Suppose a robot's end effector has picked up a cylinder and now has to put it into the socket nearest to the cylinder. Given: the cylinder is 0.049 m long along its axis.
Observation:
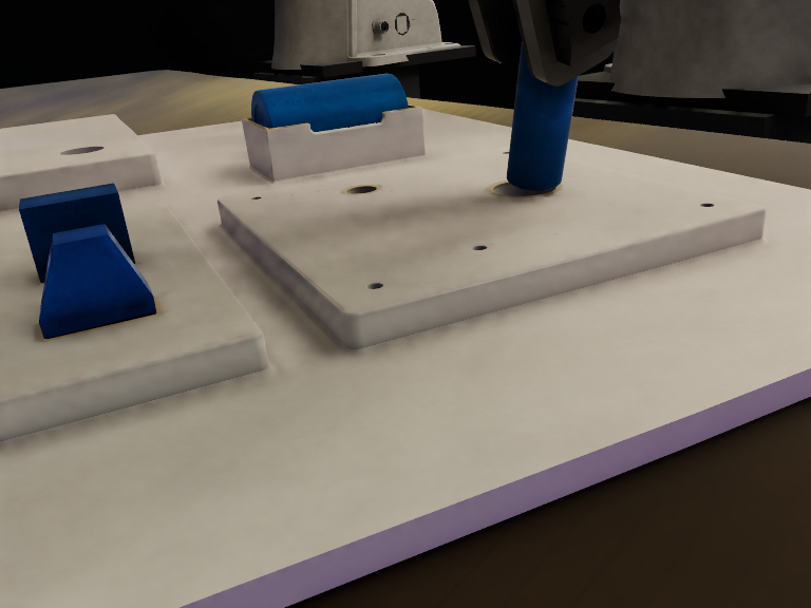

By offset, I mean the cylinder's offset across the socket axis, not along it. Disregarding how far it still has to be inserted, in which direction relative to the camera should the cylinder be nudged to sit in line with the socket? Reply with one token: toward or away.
away

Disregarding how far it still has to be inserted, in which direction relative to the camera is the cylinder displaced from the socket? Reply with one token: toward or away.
toward

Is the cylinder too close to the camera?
Yes.

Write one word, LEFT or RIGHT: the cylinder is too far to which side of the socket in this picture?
RIGHT

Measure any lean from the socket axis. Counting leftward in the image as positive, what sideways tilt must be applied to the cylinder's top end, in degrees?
7°

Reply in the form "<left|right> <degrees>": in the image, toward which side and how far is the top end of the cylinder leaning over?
right 7

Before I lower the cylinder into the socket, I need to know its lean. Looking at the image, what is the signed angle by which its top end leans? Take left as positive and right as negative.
-7°

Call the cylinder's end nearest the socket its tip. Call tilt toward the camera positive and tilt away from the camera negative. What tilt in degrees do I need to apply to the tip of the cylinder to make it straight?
+9°

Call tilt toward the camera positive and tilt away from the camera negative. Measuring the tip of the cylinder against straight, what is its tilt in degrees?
-9°
